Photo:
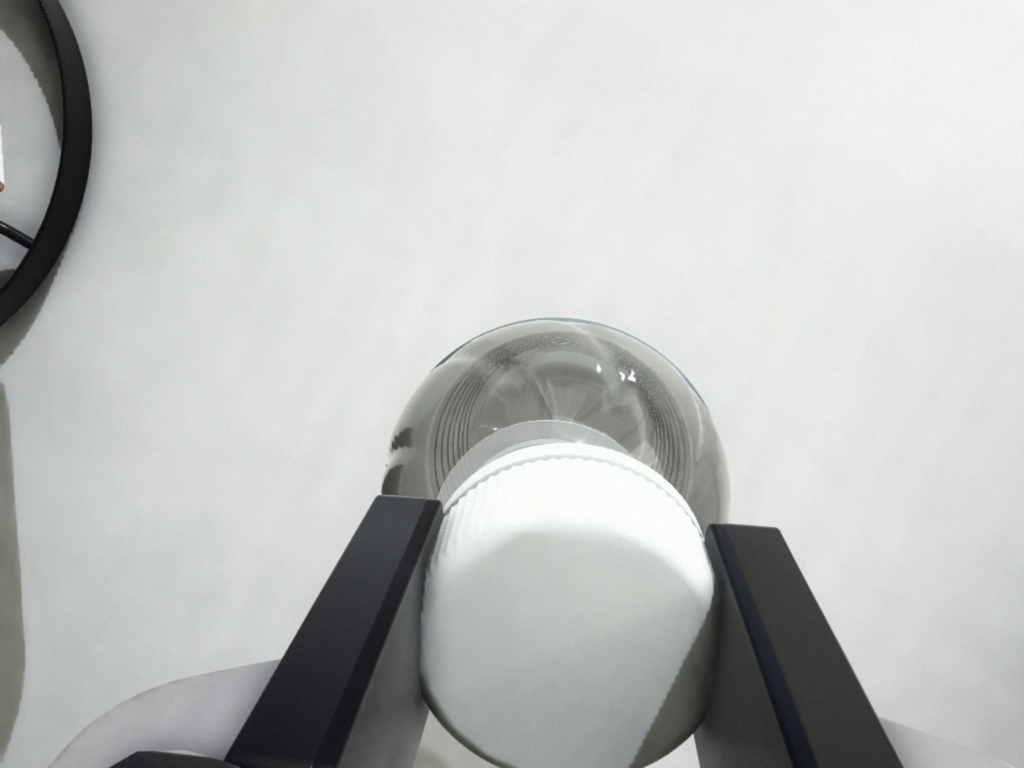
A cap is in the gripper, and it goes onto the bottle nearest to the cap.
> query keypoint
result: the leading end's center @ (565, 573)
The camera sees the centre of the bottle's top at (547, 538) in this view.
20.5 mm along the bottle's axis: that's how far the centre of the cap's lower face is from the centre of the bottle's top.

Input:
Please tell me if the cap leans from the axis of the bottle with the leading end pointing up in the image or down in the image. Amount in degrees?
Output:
Up, 15°
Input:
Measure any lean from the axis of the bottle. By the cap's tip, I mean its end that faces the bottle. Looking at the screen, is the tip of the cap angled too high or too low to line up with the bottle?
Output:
Too high
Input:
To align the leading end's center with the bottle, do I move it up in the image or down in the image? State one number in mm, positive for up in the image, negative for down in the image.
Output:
-0.6
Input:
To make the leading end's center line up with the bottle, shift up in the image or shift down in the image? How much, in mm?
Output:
Down, 0.6 mm
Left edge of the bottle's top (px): (429, 537)
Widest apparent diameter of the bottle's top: 240 px
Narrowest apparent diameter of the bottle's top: 233 px
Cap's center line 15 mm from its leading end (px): (567, 658)
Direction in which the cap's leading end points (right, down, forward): [0.06, -0.28, 0.96]
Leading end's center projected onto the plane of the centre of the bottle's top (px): (566, 535)
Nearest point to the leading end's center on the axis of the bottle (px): (542, 578)
